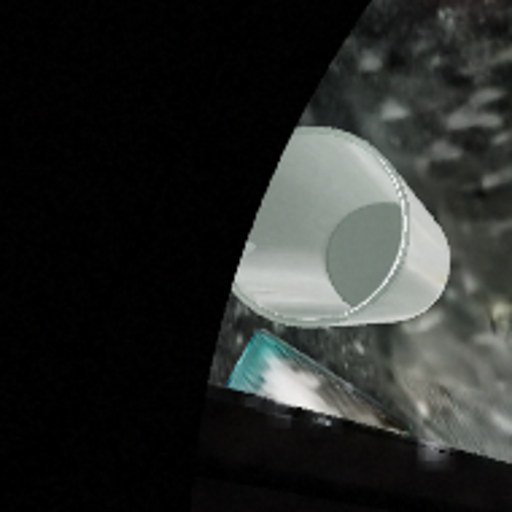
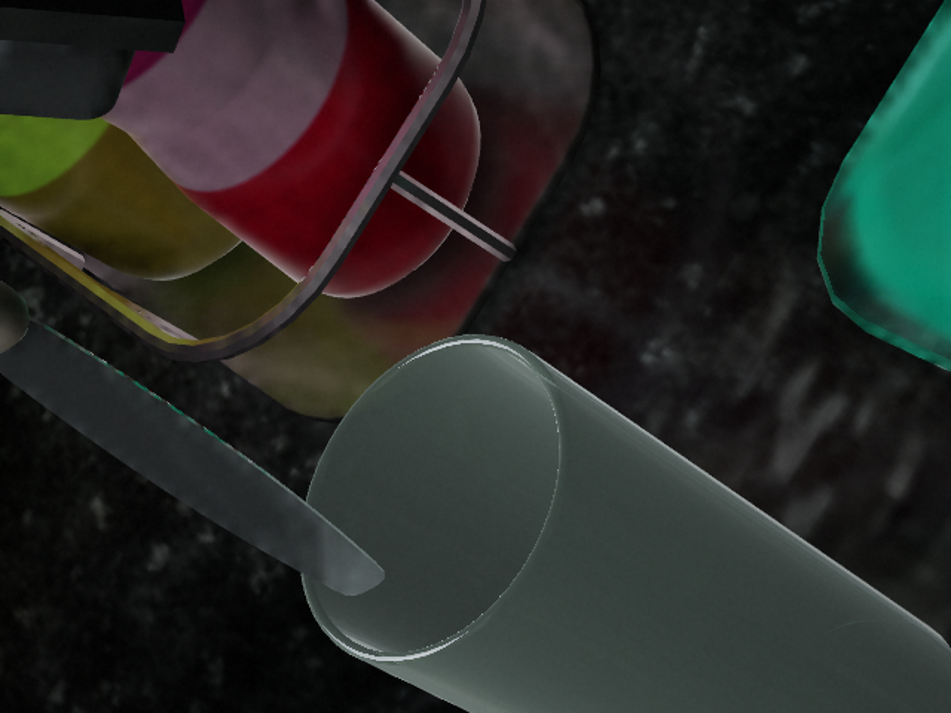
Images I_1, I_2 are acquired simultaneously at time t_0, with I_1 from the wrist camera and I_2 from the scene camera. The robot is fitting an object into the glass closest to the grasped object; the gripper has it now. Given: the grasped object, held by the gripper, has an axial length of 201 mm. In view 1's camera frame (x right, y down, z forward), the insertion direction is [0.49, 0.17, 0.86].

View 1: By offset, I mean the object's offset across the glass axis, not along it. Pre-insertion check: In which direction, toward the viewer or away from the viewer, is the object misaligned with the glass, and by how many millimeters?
Away from the viewer, 17.0 mm

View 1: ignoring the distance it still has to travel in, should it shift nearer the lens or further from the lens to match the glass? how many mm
nearer the lens, 17.0 mm

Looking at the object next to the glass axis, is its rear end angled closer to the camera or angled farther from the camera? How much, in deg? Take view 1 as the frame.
Closer, 7°

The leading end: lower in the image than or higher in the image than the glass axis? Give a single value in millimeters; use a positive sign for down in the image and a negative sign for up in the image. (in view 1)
+11.4
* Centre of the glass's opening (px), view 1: (304, 224)
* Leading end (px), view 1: (244, 242)
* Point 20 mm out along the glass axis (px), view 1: (285, 217)
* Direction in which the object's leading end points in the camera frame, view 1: [0.41, 0.04, 0.91]
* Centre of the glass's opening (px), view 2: (429, 495)
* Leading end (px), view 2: (371, 586)
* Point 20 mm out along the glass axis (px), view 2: (360, 457)
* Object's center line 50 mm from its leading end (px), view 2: (223, 493)
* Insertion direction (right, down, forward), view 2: [0.63, 0.38, 0.68]
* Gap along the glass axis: 2.9 mm
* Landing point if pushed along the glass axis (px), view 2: (381, 591)
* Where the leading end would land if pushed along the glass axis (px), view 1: (247, 242)
